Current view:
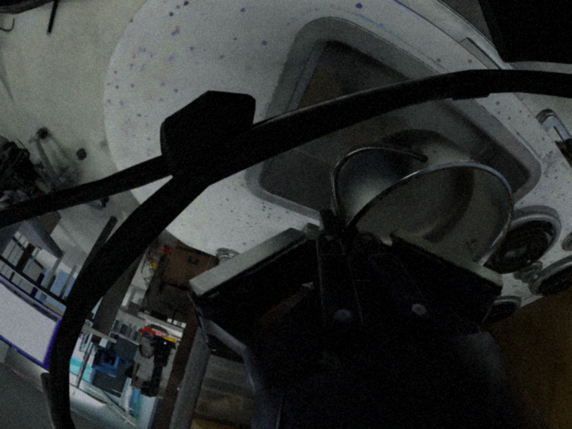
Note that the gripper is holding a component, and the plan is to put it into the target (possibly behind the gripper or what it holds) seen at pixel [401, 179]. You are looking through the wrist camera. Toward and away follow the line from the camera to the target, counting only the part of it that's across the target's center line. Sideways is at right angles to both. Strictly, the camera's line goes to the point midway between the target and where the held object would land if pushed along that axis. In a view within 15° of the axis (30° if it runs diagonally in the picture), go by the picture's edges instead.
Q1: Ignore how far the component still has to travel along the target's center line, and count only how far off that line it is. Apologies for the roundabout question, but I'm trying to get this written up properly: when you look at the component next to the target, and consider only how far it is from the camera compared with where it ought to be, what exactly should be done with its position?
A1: Move it farther from the camera

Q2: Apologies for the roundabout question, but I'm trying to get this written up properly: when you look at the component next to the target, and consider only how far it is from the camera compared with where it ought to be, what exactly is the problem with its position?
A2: It's too close to the camera
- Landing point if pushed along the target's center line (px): (398, 173)
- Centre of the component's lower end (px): (401, 193)

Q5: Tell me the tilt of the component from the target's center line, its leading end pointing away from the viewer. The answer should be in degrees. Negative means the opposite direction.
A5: 5

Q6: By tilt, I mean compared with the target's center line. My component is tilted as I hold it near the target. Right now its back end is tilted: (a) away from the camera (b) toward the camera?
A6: b

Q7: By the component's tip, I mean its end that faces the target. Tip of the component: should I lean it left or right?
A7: Right.

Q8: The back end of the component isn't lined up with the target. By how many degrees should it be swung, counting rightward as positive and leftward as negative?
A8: -15°

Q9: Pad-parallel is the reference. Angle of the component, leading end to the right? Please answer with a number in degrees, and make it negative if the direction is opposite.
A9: -2

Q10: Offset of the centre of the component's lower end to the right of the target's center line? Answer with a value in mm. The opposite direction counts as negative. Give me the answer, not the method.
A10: -2

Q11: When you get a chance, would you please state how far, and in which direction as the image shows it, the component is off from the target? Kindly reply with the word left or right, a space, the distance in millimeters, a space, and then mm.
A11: left 2 mm
